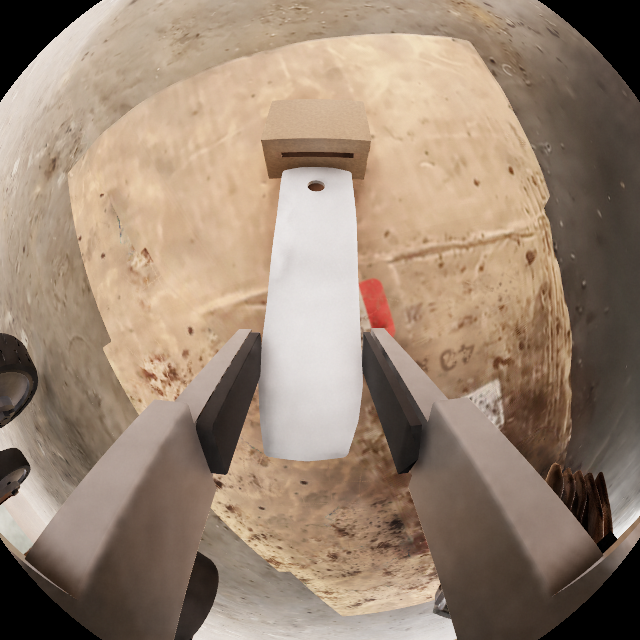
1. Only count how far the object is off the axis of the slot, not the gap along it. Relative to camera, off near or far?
Far

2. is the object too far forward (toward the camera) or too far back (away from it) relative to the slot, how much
too far back, 6.8 mm

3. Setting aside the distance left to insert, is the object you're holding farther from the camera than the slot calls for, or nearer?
Farther

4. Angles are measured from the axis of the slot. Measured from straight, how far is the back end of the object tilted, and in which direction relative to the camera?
6°, toward the camera

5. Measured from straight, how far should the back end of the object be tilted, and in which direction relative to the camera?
6°, away from the camera

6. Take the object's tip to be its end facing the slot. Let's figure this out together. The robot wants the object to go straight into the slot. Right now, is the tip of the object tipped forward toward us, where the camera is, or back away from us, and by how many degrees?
Back away from us, 6 degrees.
